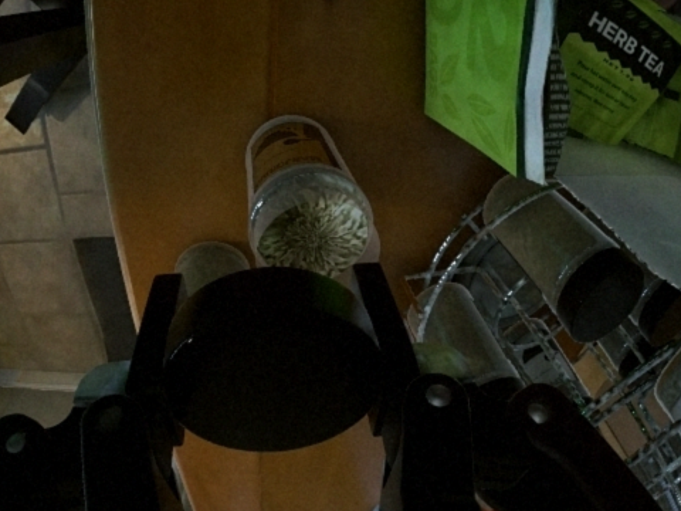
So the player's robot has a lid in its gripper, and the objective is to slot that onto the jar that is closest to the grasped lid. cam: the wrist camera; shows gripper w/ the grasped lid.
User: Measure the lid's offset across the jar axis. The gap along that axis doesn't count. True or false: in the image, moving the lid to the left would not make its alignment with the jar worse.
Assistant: False
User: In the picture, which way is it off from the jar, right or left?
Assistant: left
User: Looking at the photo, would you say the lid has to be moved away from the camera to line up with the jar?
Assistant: Yes
